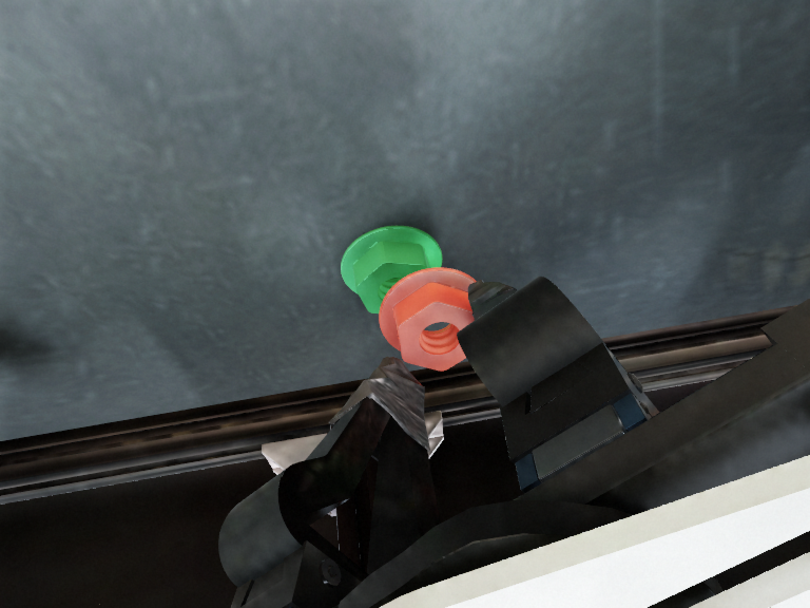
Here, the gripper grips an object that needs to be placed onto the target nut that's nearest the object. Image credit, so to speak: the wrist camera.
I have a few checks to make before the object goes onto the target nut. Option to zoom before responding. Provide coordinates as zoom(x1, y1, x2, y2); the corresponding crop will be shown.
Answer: zoom(330, 210, 550, 430)
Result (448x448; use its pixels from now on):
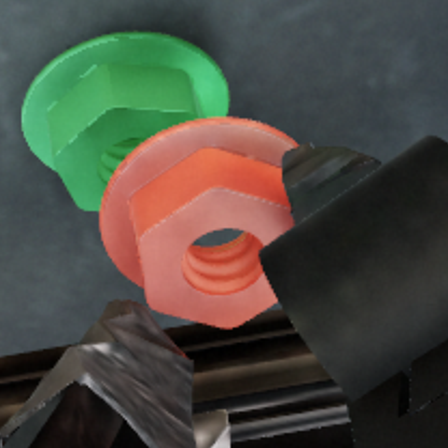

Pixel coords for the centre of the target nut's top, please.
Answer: [136, 165]

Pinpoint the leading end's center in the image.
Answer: [211, 210]

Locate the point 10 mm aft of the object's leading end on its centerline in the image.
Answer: [221, 250]

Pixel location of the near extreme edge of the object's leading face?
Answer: [193, 117]

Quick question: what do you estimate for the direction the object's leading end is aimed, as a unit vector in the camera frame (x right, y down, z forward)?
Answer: [-0.10, -0.58, 0.81]

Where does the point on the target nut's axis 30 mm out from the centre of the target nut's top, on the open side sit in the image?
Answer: [165, 321]

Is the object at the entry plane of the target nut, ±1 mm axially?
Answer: No

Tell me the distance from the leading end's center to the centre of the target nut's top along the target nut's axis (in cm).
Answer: 1.07

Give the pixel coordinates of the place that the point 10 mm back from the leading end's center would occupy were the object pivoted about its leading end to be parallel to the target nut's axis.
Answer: [223, 261]

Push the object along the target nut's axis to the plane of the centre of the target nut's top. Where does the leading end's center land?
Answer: [199, 159]

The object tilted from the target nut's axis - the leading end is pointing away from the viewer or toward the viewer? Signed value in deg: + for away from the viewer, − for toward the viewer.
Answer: 14
